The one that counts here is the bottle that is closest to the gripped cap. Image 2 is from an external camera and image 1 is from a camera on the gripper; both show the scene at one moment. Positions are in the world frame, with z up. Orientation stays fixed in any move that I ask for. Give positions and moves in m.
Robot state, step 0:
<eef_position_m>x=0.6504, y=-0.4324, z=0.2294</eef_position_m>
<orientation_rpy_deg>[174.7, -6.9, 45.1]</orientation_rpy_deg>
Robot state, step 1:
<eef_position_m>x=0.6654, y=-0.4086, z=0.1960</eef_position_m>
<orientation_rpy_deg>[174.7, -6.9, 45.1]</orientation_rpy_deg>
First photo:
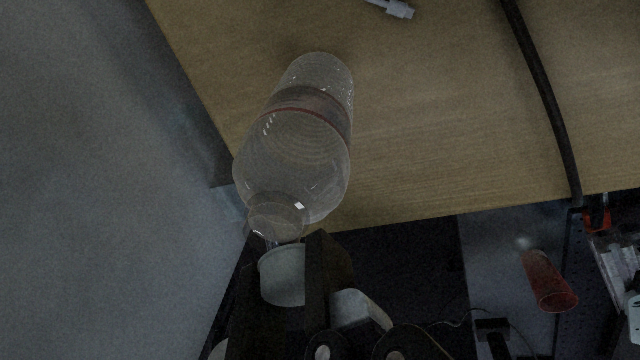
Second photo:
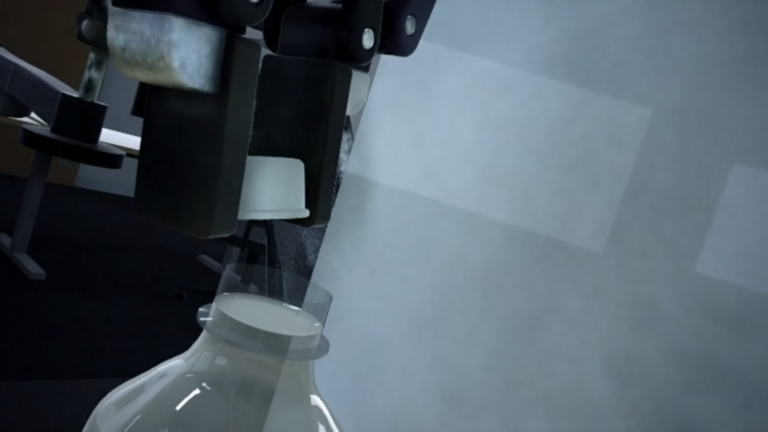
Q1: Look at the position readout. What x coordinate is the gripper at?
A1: 0.6654 m

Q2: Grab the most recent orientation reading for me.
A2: [174.7, -6.9, 45.1]

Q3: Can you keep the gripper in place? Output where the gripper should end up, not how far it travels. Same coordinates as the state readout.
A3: x=0.6654, y=-0.4086, z=0.1960

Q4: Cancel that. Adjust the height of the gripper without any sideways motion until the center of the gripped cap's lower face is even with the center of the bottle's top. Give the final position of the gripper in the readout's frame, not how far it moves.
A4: x=0.6654, y=-0.4086, z=0.1760
